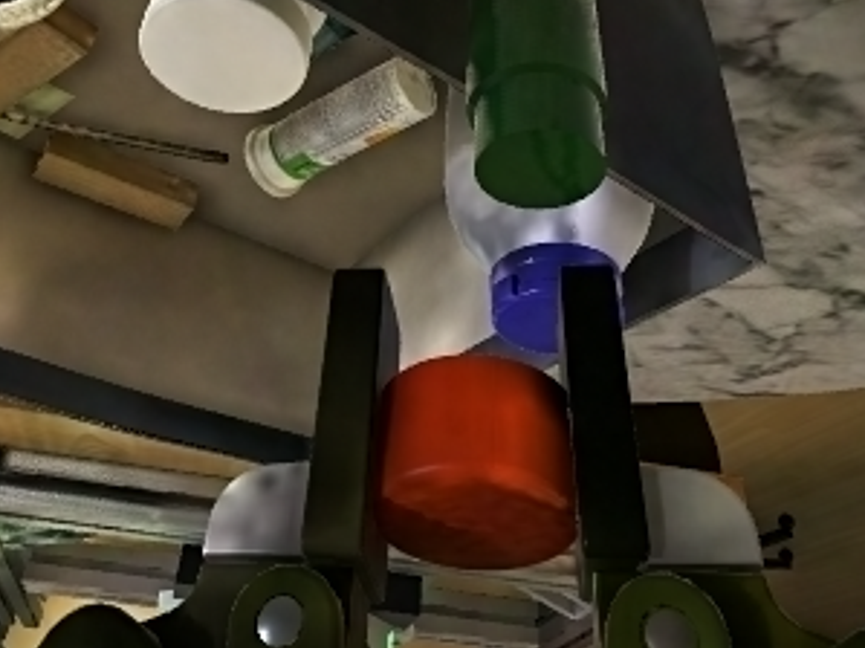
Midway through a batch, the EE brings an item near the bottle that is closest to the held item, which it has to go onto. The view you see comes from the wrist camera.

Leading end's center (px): x=475, y=410
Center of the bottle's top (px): x=539, y=171
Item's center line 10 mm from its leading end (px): x=474, y=484
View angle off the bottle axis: 52 degrees
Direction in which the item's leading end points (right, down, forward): [0.08, -0.64, 0.77]
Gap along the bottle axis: 47 mm
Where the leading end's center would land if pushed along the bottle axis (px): x=478, y=137

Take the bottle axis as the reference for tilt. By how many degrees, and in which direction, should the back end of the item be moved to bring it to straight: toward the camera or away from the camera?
8°, away from the camera

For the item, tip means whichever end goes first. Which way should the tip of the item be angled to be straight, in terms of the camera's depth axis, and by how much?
Toward the camera, 8°

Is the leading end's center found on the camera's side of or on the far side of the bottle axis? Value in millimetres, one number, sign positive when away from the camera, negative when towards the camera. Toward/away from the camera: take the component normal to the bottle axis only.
-9

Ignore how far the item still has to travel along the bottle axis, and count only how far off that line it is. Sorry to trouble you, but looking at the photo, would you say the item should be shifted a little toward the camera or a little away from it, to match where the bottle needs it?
away
